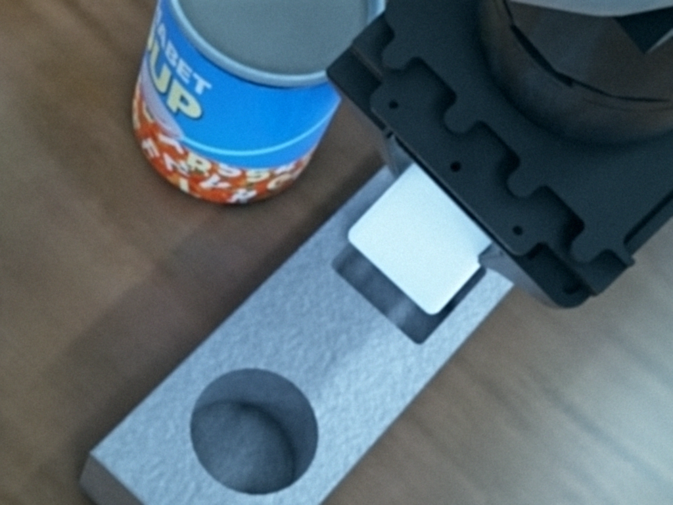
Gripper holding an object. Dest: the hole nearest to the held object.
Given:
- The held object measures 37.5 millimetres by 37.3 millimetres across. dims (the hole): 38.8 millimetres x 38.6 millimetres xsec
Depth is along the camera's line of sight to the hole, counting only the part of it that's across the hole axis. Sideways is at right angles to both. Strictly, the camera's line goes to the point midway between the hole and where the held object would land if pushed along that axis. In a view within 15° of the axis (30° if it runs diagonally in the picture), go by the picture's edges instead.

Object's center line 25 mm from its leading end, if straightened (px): [449, 205]
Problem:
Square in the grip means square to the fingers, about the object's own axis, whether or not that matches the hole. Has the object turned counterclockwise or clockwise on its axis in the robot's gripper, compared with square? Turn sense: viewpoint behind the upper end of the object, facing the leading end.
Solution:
Counterclockwise
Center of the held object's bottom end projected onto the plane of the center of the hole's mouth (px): [420, 243]
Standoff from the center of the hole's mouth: 3.2 mm
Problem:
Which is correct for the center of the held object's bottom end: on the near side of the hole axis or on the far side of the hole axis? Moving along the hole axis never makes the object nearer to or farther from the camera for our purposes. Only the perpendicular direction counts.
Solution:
Far side
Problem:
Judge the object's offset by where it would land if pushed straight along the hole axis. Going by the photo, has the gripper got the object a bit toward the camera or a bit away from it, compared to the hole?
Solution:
A bit away from the camera, 9.4 mm.
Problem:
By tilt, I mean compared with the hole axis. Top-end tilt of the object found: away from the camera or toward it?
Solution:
The top end is tilted 5° toward the camera.
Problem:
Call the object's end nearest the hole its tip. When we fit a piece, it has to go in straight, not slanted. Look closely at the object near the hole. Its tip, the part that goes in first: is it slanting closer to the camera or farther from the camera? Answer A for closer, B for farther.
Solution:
B
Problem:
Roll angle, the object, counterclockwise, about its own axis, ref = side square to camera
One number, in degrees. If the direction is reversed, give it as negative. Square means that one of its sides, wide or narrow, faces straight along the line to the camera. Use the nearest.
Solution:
-3
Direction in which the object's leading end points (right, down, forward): [-0.23, 0.34, 0.91]
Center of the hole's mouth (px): [410, 267]
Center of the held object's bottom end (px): [423, 239]
